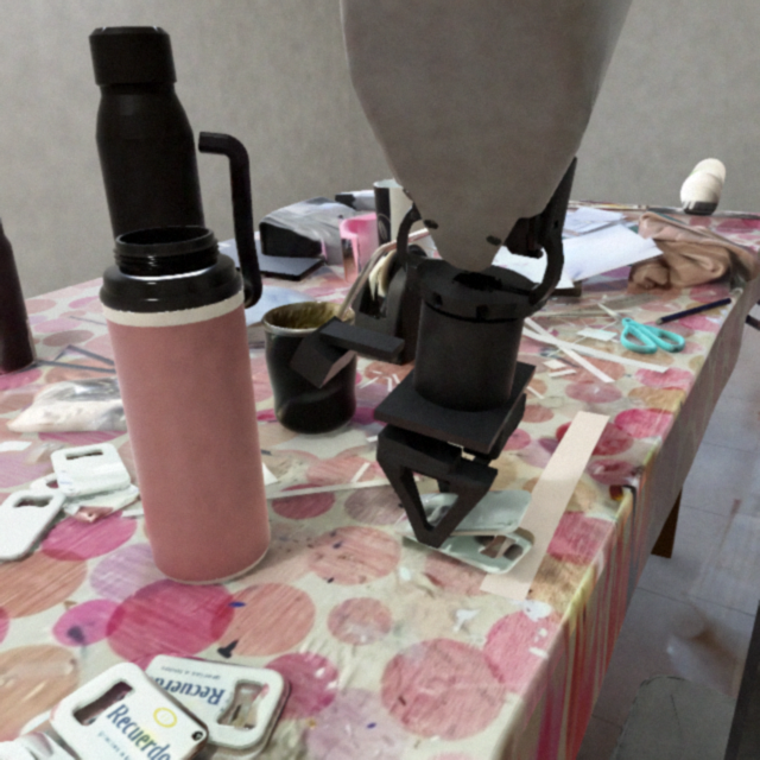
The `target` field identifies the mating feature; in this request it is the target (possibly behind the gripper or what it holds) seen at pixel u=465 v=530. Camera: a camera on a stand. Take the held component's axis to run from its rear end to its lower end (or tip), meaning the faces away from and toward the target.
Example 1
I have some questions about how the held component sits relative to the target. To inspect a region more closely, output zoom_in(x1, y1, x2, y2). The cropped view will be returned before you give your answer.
zoom_in(310, 400, 590, 680)
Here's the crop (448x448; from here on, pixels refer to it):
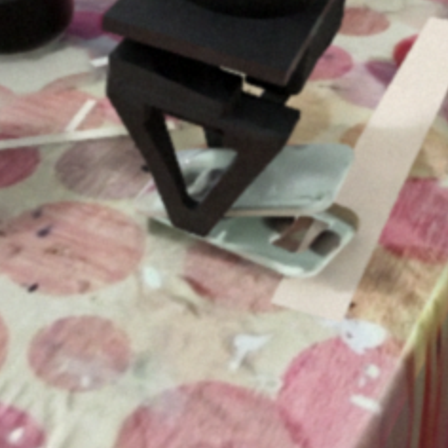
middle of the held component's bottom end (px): [244, 184]
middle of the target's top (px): [248, 208]
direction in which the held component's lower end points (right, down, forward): [0.27, 0.93, 0.26]
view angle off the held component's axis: 63°
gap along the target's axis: 15.0 mm
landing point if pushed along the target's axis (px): [243, 215]
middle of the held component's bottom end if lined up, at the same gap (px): [248, 177]

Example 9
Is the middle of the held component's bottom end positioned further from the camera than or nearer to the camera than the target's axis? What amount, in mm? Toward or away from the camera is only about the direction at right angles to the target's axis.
nearer, 5.3 mm

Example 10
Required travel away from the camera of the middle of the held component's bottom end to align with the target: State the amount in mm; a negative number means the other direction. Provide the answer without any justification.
5.3

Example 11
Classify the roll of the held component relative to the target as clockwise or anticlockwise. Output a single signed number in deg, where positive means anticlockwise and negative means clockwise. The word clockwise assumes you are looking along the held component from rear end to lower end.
13

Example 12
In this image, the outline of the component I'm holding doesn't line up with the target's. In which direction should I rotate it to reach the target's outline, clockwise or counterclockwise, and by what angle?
Clockwise, 13°.

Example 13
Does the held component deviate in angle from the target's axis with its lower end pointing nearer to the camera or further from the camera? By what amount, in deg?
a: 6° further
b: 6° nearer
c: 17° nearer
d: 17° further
b

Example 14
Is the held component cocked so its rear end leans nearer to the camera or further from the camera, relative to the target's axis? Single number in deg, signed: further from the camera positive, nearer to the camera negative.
6

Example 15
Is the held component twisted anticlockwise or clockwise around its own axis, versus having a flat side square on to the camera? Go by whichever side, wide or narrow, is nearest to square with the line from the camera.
clockwise

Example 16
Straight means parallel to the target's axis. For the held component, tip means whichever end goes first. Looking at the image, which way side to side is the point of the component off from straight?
Right

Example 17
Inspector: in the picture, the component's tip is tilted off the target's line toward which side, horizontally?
Right
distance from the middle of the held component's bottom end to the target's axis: 5.5 mm
